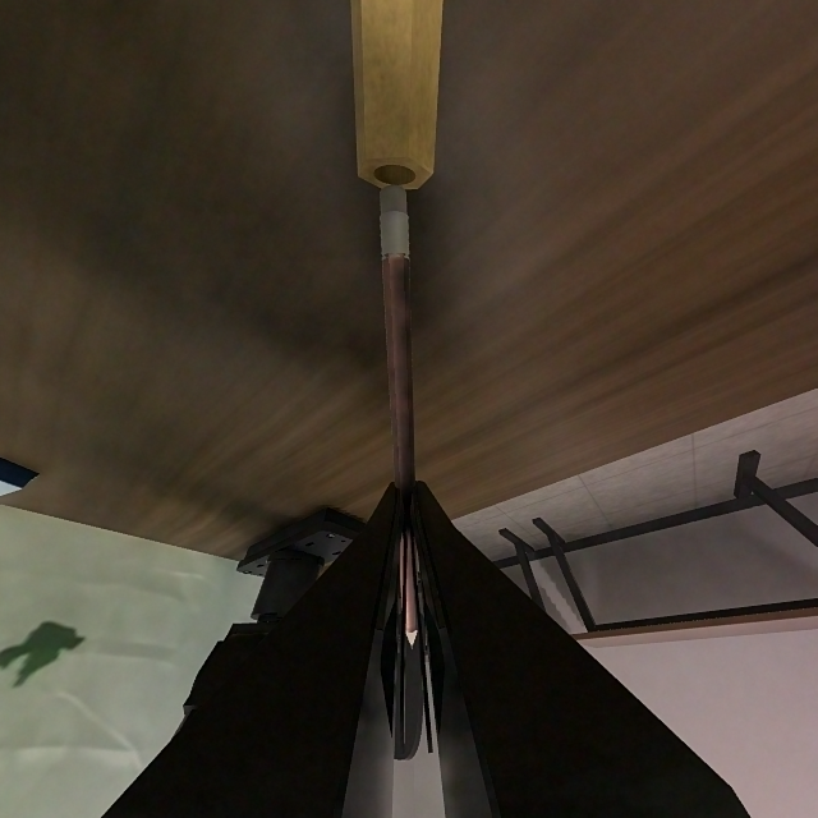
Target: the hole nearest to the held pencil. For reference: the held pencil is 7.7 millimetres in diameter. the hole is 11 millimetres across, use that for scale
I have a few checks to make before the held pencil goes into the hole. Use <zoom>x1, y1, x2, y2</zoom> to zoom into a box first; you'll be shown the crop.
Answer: <zoom>280, 110, 500, 330</zoom>
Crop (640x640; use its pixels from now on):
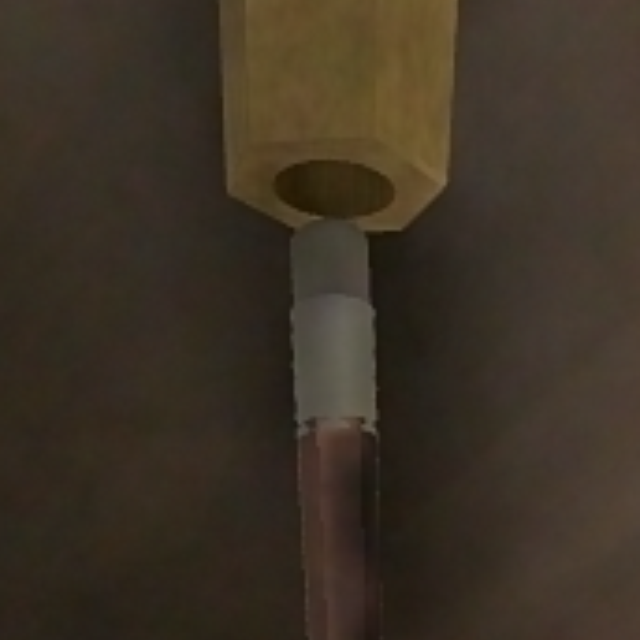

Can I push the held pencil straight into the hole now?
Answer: No. Swing the held pencil's back end 3° left and 5° away from the camera, pivoting on its leading end. Shift the held pencil 3.0 mm away from the camera. Then guide it straight in.
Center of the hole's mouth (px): (334, 191)
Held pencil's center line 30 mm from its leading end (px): (343, 595)
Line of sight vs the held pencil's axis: 66°
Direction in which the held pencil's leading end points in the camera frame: [-0.03, -0.95, -0.31]
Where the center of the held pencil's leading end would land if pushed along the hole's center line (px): (329, 174)
